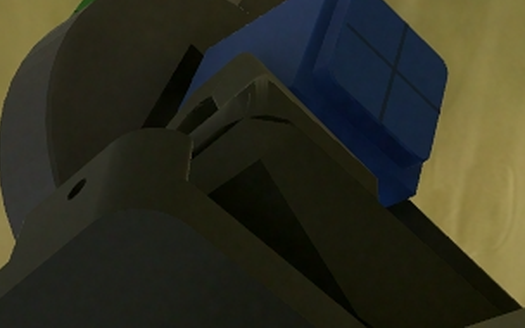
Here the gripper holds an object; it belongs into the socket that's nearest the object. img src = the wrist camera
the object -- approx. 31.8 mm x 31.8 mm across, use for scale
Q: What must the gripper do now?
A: Roll the object 4° clockwise, as seen from its rear end. Then push it straight in.

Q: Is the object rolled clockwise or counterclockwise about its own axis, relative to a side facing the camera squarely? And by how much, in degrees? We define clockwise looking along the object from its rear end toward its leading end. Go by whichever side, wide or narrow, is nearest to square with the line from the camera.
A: counterclockwise, 31°

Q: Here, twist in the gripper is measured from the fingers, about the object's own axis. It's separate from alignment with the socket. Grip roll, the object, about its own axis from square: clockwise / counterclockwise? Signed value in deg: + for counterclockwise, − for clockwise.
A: 1
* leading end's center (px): (238, 150)
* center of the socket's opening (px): (220, 158)
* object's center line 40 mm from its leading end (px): (381, 76)
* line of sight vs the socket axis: 47°
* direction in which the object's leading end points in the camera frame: [-0.72, 0.39, 0.58]
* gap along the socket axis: 0.0056 m
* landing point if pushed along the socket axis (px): (220, 159)
